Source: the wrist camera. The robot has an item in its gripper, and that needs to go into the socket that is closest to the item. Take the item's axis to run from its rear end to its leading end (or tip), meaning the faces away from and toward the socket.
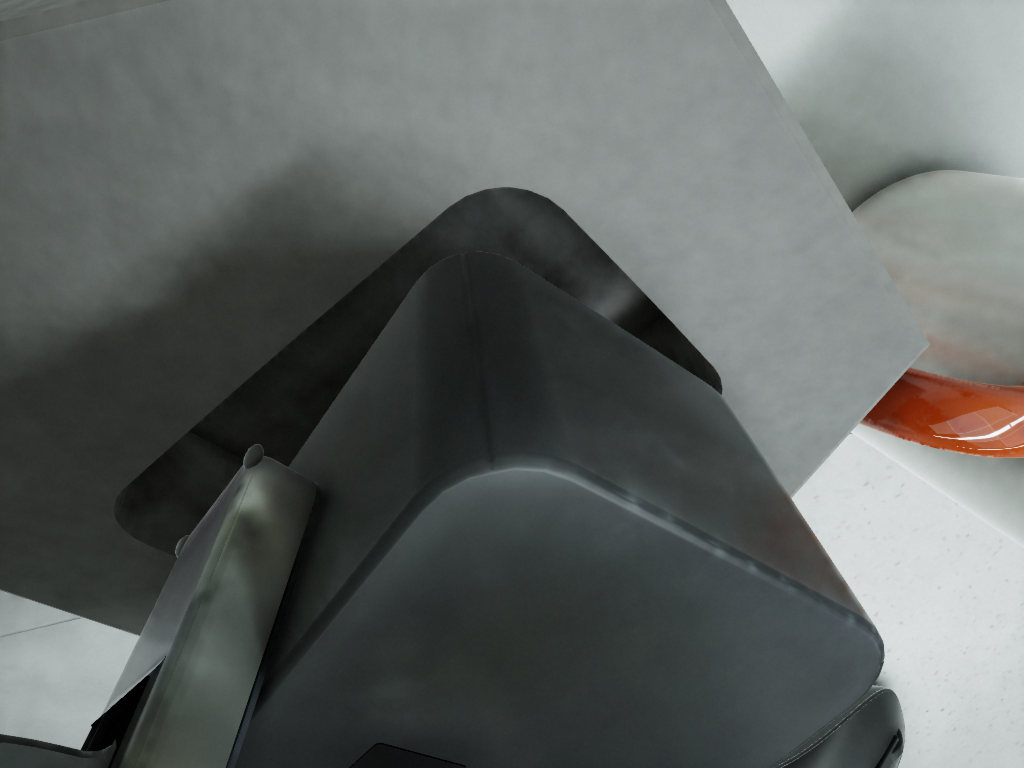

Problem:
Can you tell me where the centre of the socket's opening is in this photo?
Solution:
[416, 459]

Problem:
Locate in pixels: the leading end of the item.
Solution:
[448, 530]

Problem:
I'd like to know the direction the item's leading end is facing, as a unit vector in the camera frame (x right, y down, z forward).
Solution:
[-0.11, -0.51, 0.85]

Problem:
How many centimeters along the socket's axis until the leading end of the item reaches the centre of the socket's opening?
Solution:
0.8 cm

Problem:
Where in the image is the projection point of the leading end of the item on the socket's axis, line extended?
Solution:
[418, 507]

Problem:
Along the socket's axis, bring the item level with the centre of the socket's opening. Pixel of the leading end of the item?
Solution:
[444, 483]

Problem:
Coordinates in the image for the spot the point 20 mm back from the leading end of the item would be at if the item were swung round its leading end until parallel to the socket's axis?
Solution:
[458, 666]

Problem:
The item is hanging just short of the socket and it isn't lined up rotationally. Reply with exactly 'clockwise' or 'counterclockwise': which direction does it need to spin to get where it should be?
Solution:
clockwise

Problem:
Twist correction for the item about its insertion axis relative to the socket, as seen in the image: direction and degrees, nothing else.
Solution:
clockwise 12°

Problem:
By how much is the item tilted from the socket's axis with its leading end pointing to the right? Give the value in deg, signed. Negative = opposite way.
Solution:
1

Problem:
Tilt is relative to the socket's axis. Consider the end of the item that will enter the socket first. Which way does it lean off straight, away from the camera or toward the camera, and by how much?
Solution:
Away from the camera, 12°

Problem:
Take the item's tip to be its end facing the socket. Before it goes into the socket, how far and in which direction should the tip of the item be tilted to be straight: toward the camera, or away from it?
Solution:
12° toward the camera

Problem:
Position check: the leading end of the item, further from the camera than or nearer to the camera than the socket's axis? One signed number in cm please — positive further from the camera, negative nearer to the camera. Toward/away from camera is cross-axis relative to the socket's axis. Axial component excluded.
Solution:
0.6

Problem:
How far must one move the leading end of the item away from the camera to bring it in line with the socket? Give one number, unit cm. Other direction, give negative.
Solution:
-0.6

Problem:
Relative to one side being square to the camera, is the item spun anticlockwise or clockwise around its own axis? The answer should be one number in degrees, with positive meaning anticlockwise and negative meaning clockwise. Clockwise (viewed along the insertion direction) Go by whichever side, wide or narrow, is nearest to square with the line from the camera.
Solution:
-36
